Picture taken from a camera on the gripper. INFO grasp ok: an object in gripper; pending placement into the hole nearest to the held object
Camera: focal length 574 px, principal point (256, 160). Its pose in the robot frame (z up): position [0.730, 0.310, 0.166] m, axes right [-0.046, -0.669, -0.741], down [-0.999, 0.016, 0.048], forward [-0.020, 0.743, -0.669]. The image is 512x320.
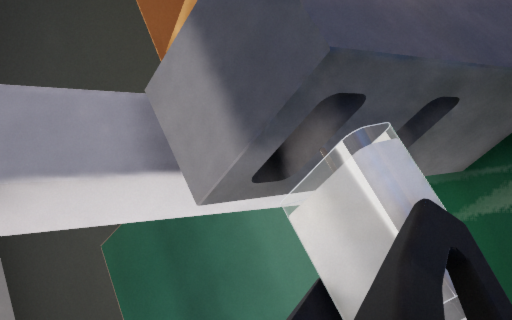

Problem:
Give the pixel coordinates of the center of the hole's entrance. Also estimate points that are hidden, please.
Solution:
(306, 141)
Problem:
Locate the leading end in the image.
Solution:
(321, 148)
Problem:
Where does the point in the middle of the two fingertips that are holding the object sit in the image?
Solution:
(386, 253)
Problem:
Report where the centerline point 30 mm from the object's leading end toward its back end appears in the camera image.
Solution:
(374, 238)
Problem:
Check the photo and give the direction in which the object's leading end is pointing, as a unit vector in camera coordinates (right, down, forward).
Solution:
[-0.45, -0.83, 0.34]
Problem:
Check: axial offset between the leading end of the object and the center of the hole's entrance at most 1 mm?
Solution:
no
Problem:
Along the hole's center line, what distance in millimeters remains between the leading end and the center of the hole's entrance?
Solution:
5 mm
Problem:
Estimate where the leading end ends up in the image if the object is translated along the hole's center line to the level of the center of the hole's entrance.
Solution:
(313, 135)
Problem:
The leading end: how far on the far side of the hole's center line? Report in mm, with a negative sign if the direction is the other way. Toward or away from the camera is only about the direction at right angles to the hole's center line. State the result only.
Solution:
-1
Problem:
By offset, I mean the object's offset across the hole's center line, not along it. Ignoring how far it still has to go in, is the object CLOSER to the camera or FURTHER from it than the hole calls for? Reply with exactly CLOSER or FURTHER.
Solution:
CLOSER
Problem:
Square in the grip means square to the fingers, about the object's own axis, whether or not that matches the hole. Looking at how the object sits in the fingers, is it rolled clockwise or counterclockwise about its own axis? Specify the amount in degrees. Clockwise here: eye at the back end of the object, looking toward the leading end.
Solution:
counterclockwise, 7°
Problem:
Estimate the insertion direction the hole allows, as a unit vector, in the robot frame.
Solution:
[0.82, 0.57, 0.00]
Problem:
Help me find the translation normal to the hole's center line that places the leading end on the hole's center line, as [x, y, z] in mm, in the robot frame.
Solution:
[-1.7, 2.4, 0.6]
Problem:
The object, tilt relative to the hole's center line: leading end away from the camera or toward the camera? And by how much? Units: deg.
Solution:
toward, 4°
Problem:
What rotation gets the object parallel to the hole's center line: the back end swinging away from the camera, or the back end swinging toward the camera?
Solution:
toward
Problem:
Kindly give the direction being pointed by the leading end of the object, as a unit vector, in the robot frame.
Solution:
[0.84, 0.54, 0.06]
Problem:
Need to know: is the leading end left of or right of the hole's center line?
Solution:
right
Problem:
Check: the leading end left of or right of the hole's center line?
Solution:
right
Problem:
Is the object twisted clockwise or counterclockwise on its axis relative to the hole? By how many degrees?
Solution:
counterclockwise, 7°
